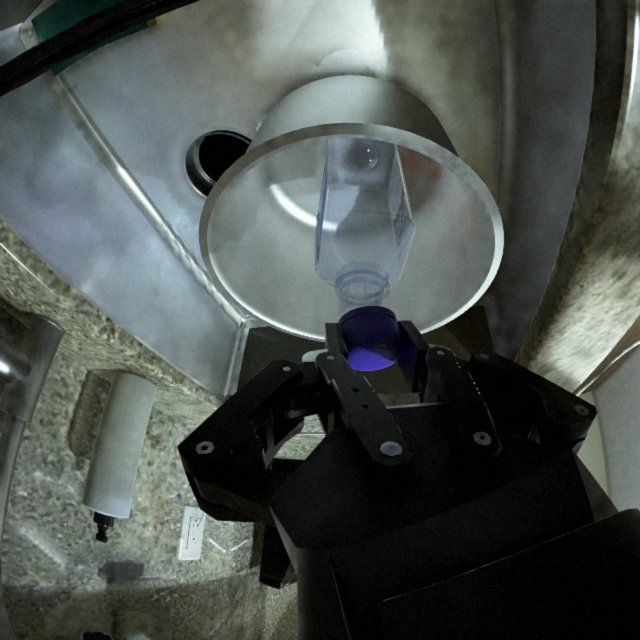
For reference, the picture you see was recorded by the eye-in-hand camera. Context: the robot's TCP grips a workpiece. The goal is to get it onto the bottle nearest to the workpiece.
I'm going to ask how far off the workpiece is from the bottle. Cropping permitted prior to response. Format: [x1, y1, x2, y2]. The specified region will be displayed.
[300, 270, 420, 390]
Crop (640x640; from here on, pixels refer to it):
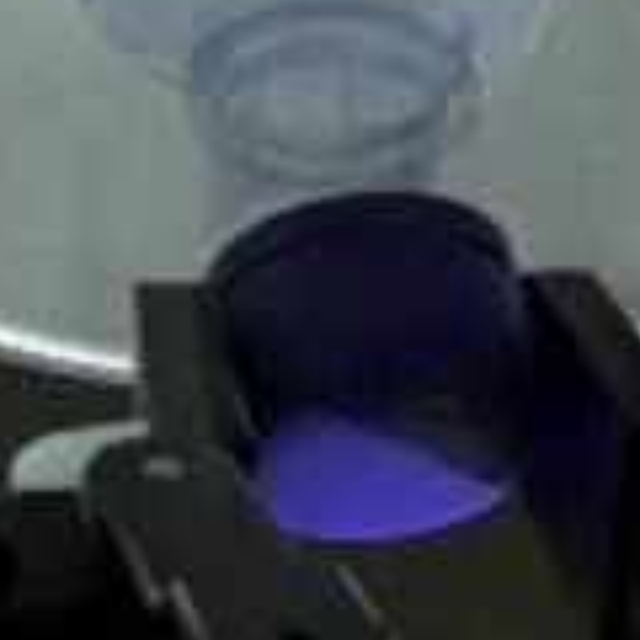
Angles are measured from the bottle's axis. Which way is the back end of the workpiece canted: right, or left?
It's canted right.
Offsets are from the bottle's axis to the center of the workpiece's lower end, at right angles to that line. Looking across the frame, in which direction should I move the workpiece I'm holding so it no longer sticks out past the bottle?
To the left.
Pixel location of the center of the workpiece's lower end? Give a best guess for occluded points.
(358, 283)
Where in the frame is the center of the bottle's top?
(332, 261)
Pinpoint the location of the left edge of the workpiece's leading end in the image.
(200, 299)
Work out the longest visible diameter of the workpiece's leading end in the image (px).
315 px
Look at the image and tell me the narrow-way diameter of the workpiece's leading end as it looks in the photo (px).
166 px
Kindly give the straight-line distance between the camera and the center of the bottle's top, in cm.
17.6 cm
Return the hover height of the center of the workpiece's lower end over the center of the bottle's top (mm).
3 mm
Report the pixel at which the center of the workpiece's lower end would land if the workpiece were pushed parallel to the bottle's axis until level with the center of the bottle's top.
(358, 260)
